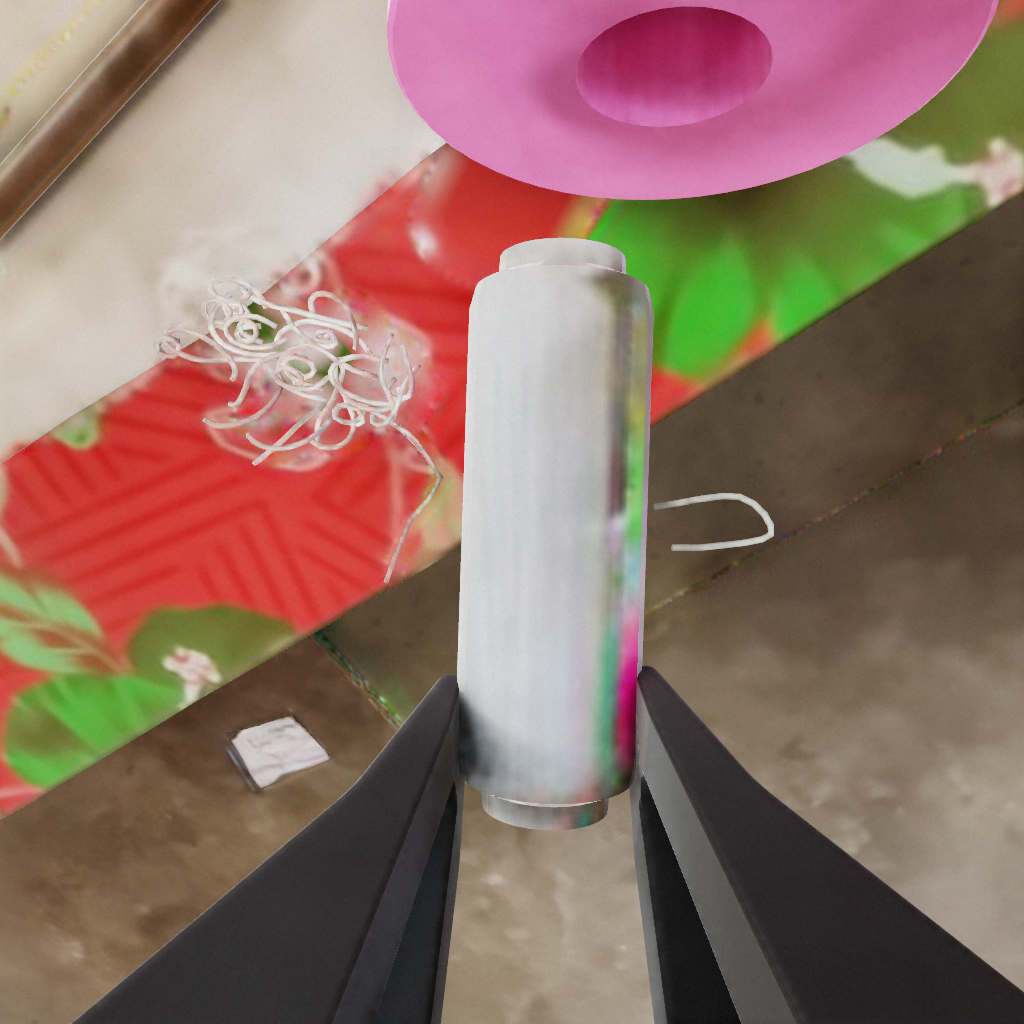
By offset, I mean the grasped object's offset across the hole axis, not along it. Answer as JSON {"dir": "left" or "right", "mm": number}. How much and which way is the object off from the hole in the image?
{"dir": "left", "mm": 14.8}

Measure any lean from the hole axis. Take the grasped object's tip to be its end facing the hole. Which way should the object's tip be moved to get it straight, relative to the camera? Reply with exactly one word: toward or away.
away

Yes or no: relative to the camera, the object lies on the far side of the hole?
No

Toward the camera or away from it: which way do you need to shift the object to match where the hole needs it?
Away

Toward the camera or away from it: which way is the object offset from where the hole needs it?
Toward
